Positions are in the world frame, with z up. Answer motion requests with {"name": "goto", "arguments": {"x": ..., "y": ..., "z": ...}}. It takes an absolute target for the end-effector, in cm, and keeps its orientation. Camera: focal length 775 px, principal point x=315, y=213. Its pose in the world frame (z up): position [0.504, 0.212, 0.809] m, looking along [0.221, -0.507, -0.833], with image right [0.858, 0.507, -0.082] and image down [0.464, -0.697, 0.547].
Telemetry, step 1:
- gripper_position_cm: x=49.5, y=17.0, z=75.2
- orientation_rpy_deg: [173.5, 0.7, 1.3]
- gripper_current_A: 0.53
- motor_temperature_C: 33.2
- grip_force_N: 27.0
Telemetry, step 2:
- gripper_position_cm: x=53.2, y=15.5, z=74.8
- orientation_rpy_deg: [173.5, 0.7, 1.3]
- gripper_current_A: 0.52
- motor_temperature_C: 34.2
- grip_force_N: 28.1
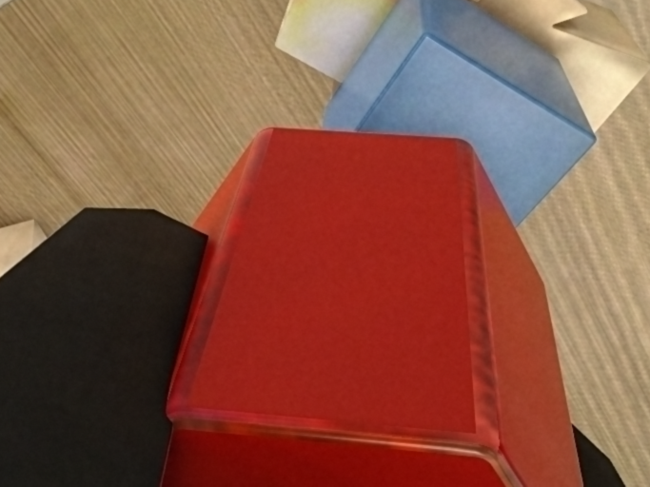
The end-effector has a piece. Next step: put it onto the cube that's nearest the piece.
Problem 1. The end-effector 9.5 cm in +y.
{"name": "goto", "arguments": {"x": 53.2, "y": 25.0, "z": 74.8}}

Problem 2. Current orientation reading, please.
[173.5, 0.7, 1.3]

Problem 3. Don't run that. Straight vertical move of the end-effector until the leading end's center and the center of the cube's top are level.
{"name": "goto", "arguments": {"x": 53.2, "y": 15.5, "z": 72.4}}
